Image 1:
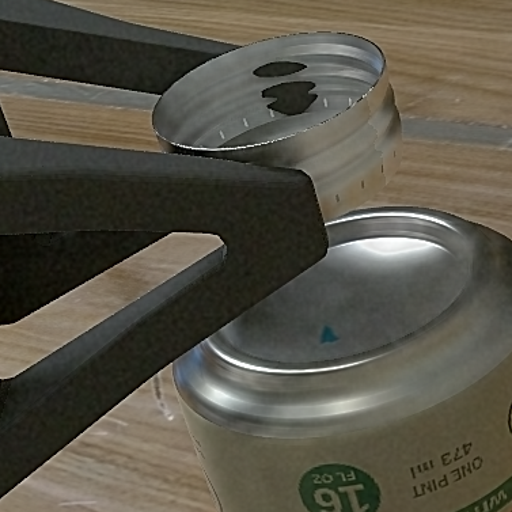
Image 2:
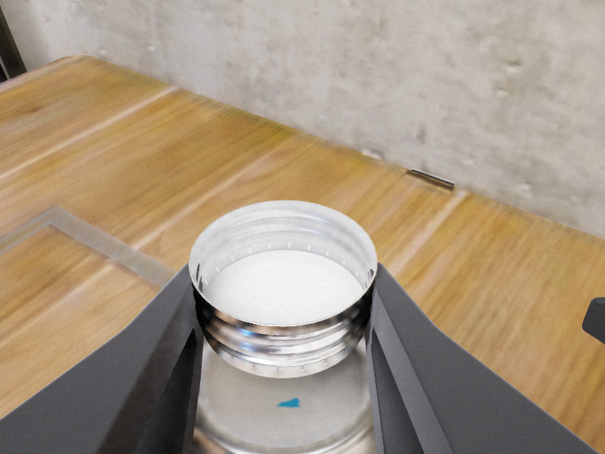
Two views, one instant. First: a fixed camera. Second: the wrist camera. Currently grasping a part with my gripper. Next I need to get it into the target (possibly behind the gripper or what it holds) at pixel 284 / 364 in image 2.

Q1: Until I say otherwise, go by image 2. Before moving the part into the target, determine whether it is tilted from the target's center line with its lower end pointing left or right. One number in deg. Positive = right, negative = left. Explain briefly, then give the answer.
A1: Lower end at [284, 312]
10 mm back along its center line: [283, 280]
If it were straight, that would be at [282, 280]
The difference has a component of 1.1 px right
At about 4.7 px/mm, that's 1.1 / 4.7 = 0.2 mm
Its tail end leans asin(0.2 / 10) = 1° that way, so its lower end points left
So: -1

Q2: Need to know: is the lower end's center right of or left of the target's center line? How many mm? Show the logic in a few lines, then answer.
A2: Lower end at [284, 312], target at [284, 364]
Gap along the axis ≈ 21.8 mm
Pushed straight in, it lands at [287, 373]
Its miss has a component of 2.6 px right
Scale that way ≈ 4.04 px/mm
Offset = 2.6 / 4.04 = 0.6 mm
So: right, 0.6 mm

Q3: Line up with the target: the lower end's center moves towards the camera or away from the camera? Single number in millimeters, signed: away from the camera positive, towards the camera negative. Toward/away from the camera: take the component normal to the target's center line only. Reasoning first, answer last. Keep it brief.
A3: Image 2: lower end at [284, 312], target at [284, 364]
Image 1: lower end at [294, 178], target at [343, 282]
Let g be the gap along the axis, d the offset away from image 2's camera, and s the offset to the right in image 2
s ≈ 0.6 mm
In image 2 it looks 11.4 mm out along the axis: 0.62 g + 0.79 d = 11.4
In image 1 it looks 18.7 mm out along the axis: 0.87 g - 0.05 d - 0.5 s = 18.7
Solving: g = 21.7 mm, d = -2.6 mm
So: 2.6

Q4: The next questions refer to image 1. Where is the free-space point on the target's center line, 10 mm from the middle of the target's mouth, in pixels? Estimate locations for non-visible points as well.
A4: [328, 233]

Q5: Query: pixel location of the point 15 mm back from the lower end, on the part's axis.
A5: [271, 98]

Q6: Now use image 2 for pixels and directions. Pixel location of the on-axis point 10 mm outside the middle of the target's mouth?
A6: [283, 338]

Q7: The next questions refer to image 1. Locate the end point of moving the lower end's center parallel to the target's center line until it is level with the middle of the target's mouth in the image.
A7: [327, 287]
